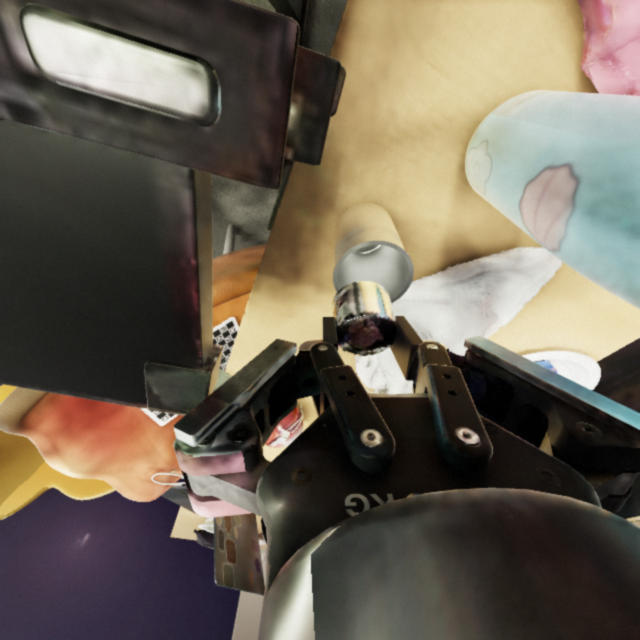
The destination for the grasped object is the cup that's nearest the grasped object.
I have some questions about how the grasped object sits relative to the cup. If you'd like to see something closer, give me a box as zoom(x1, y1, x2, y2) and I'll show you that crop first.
zoom(260, 160, 460, 360)
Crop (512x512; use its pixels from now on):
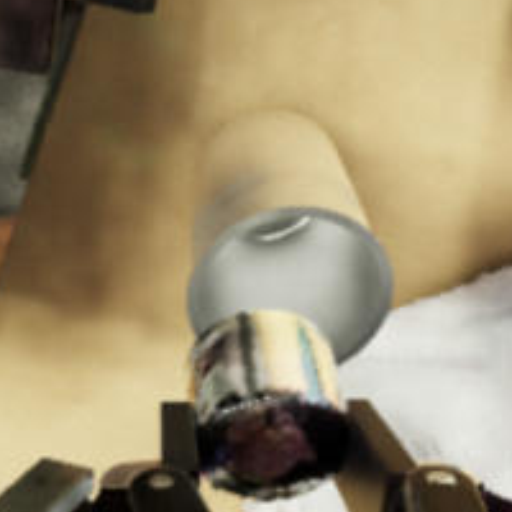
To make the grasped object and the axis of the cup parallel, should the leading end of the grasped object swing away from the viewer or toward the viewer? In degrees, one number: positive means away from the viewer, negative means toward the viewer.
3
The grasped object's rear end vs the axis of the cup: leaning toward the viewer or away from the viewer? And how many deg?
Away, 3°
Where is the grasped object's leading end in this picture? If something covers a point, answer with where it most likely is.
(258, 367)
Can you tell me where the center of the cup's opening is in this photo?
(288, 300)
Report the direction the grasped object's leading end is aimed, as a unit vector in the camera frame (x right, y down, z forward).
[0.01, -0.70, 0.71]
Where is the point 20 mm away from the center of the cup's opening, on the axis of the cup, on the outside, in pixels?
(295, 342)
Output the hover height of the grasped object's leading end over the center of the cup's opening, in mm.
28 mm
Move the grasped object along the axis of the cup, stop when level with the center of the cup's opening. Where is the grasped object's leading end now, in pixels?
(251, 307)
